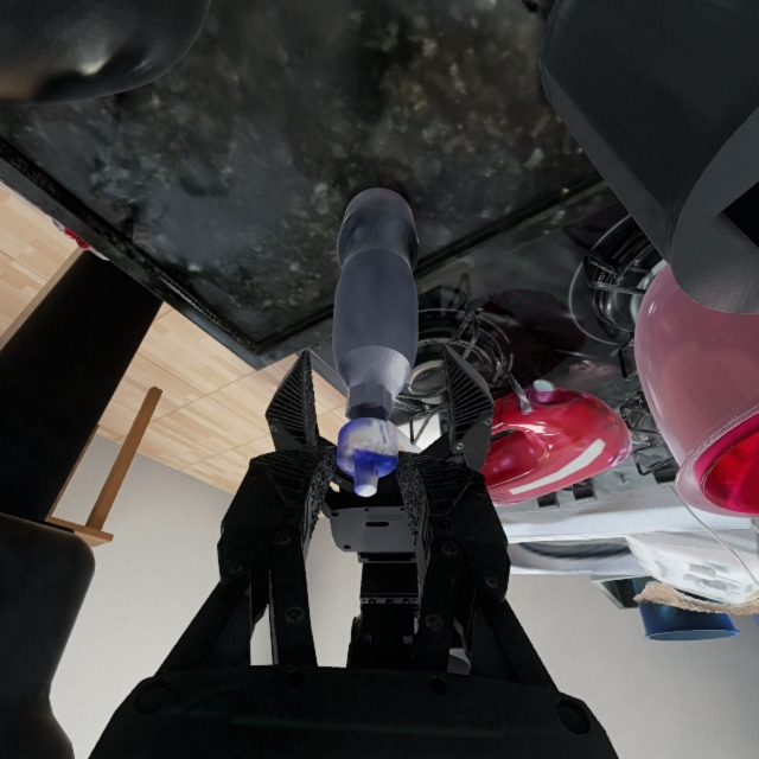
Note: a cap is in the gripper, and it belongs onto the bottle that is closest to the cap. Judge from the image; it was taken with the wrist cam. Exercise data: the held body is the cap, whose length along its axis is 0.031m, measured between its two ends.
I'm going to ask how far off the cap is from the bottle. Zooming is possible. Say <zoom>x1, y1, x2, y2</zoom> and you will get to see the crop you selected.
<zoom>300, 380, 470, 550</zoom>
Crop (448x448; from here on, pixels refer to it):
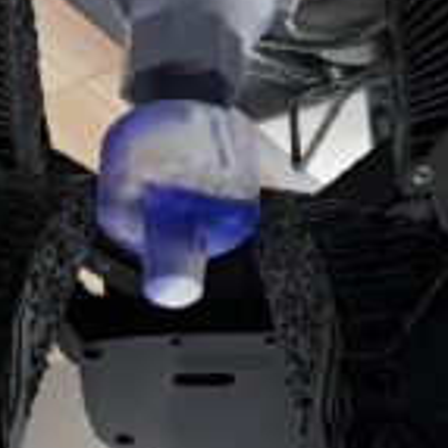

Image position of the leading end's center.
(179, 151)

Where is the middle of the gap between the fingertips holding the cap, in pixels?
(178, 174)

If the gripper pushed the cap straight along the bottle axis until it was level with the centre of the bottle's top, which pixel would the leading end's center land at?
(182, 93)

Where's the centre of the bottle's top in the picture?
(180, 92)

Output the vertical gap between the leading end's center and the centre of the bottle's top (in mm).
13 mm

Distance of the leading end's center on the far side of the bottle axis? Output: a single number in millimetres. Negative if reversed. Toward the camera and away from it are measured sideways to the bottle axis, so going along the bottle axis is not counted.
0

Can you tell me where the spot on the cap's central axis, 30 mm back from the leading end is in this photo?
(172, 287)

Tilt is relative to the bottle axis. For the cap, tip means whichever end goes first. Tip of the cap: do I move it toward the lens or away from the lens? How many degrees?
Toward the lens, 9°

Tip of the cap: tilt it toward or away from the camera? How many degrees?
Toward, 9°

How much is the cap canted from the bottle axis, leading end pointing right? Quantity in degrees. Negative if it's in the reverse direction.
1
